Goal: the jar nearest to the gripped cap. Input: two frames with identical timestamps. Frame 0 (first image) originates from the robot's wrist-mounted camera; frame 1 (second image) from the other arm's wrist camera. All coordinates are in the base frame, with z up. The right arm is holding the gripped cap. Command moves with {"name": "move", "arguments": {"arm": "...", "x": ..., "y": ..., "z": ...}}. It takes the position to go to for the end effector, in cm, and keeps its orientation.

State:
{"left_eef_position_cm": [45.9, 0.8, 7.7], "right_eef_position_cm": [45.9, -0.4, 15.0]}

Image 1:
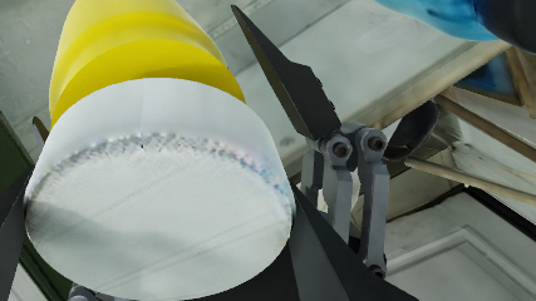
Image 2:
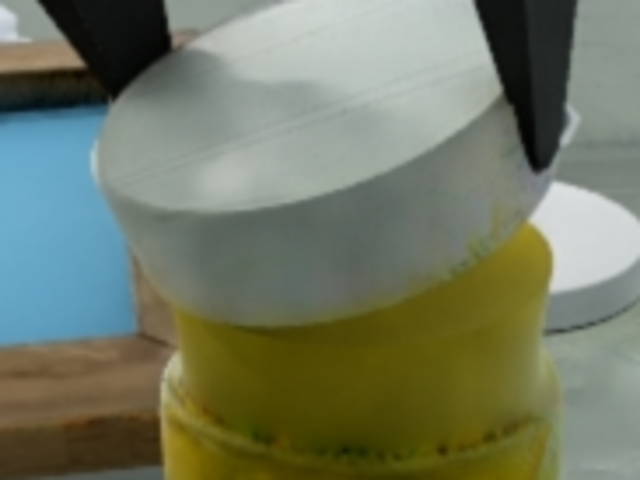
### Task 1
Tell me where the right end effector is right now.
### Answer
[45.9, -0.4, 15.0]
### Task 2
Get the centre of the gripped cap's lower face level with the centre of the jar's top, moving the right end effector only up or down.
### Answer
{"name": "move", "arguments": {"arm": "right", "x": 45.9, "y": -0.4, "z": 13.9}}
